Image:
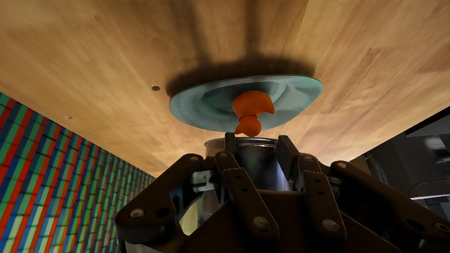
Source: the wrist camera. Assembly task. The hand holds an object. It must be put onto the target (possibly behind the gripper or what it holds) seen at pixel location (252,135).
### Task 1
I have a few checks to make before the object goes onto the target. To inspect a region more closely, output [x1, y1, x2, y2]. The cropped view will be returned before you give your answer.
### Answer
[180, 80, 310, 210]
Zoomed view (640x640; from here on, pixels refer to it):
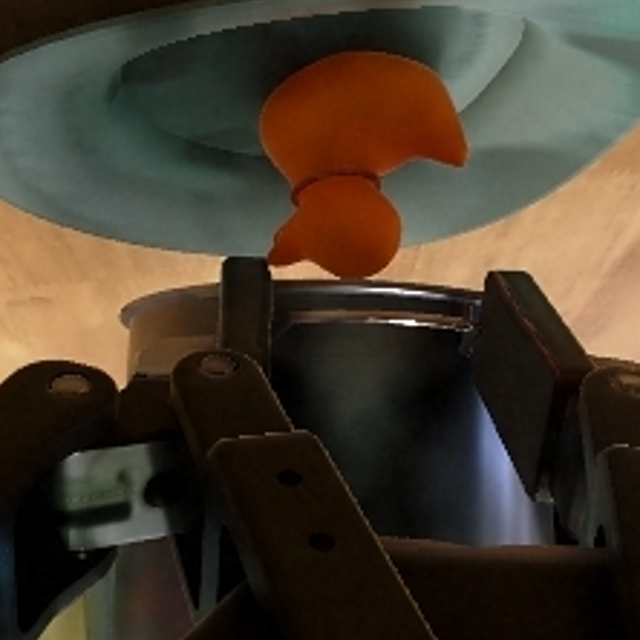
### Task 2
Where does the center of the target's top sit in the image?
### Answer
(358, 271)
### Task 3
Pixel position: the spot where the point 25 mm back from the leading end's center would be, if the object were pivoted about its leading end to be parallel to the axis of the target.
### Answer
(349, 432)
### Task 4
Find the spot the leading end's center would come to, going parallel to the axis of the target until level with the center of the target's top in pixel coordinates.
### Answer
(325, 272)
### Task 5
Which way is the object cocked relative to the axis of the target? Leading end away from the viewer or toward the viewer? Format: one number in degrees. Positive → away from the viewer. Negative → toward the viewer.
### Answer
-9
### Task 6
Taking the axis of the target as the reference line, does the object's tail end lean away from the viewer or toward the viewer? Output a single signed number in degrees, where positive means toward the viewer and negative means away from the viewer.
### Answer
-9
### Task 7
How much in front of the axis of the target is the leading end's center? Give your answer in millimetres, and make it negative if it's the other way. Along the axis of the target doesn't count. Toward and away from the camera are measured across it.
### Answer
2
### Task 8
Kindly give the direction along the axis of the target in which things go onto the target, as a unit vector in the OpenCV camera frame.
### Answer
[-0.09, -0.89, 0.44]
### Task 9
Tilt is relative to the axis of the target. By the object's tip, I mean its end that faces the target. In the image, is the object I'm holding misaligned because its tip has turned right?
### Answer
Yes
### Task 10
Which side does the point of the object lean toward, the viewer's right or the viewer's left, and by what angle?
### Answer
The viewer's right, 9°
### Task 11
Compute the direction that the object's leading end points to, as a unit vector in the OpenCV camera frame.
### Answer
[0.04, -0.96, 0.27]
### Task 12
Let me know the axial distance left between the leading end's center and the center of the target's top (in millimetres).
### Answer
12 mm
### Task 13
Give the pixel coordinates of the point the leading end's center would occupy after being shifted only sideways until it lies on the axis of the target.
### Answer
(366, 321)
